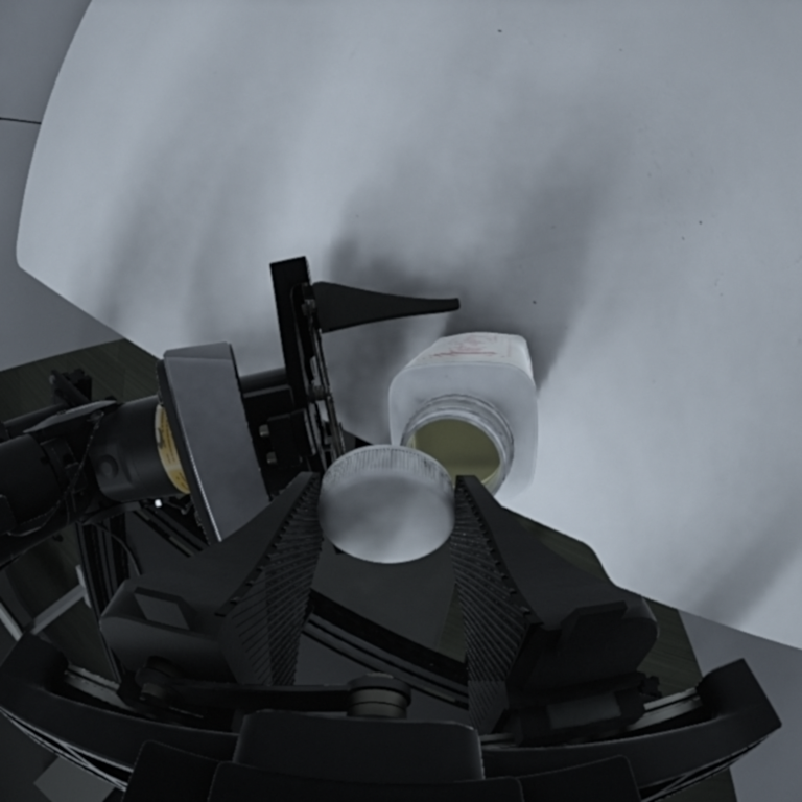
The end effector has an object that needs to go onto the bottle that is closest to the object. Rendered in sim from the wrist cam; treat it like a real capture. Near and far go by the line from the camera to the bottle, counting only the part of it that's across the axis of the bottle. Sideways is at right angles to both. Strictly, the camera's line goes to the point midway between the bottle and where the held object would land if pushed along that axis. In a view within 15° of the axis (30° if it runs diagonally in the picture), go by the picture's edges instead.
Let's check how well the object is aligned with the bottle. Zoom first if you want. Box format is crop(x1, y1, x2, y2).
crop(310, 340, 600, 630)
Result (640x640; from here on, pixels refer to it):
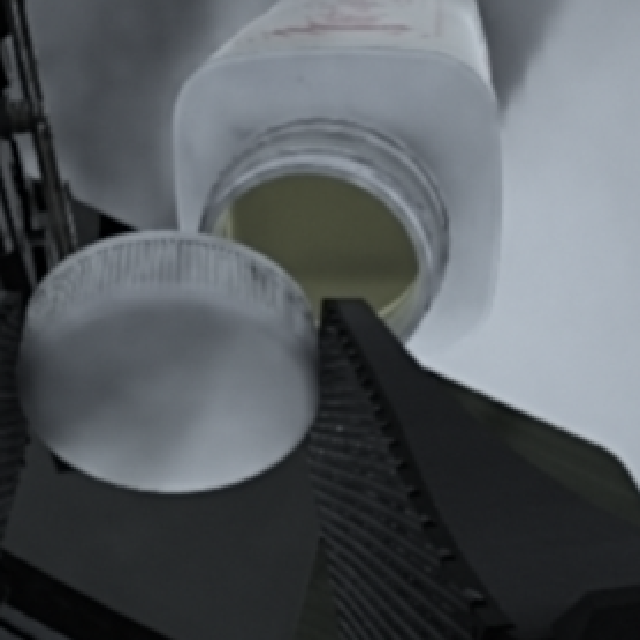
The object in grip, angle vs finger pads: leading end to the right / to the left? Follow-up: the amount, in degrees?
0 deg
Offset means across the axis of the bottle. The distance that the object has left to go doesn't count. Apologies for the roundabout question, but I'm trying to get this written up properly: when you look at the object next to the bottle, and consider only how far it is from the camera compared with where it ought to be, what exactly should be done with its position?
Move it closer to the camera
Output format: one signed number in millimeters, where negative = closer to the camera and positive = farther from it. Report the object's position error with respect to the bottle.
10
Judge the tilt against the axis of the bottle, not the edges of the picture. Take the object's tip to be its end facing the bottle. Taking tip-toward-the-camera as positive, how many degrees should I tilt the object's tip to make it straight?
-8 degrees
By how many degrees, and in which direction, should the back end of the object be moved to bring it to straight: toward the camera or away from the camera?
8°, toward the camera
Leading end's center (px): [170, 344]
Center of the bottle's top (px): [310, 279]
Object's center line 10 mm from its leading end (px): [168, 399]
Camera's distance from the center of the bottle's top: 13.1 cm
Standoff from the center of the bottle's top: 0.016 m
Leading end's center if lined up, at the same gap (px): [290, 332]
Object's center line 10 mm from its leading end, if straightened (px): [147, 382]
